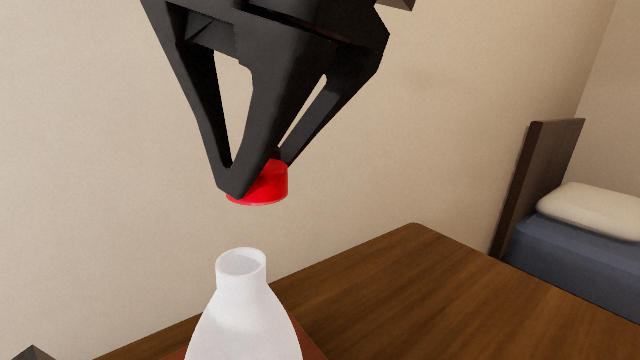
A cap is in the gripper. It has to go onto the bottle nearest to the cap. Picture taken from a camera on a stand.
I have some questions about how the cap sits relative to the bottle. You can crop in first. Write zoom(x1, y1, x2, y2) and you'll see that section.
zoom(180, 160, 330, 310)
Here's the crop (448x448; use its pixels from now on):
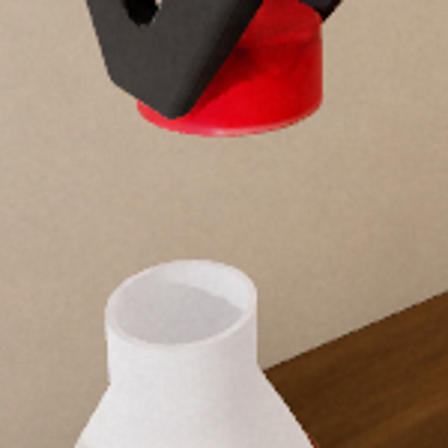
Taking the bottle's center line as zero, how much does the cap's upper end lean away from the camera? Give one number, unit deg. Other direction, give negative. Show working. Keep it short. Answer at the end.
Bottom at (232, 100)
10 mm back along its center line: (230, 45)
If it were straight, that would be at (231, 45)
The difference has a component of 0.3 px away from the camera
At about 1.89 px/mm, that's 0.3 / 1.89 = 0.2 mm
Its upper end leans asin(0.2 / 10) = 1° that way, so its bottom points towards the camera
Answer: 1
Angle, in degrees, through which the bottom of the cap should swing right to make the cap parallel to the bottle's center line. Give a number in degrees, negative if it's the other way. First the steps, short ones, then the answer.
Bottom at (232, 100)
10 mm back along its center line: (230, 45)
If it were straight, that would be at (231, 45)
The difference has a component of 0.9 px left
At about 6.09 px/mm, that's 0.9 / 6.09 = 0.1 mm
Its upper end leans asin(0.1 / 10) = 1° that way, so its bottom points right
Answer: -1
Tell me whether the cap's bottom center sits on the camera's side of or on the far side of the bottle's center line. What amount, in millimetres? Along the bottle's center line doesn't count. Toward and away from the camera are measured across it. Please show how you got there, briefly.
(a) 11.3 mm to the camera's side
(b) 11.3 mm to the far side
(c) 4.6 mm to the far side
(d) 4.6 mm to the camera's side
Bottom at (232, 100), bottle at (182, 300)
Gap along the axis ≈ 31.7 mm
Pushed straight on, it lands at (234, 258)
Its miss has a component of 37.1 px away from the camera
Scale that way ≈ 3.28 px/mm
Offset = 37.1 / 3.28 = 11.3 mm
Answer: b
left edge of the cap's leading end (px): (136, 105)
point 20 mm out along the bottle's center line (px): (178, 196)
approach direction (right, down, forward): [-0.06, 0.94, 0.33]
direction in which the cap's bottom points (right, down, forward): [-0.04, 0.95, 0.32]
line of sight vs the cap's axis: 68°
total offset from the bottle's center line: 14.5 mm
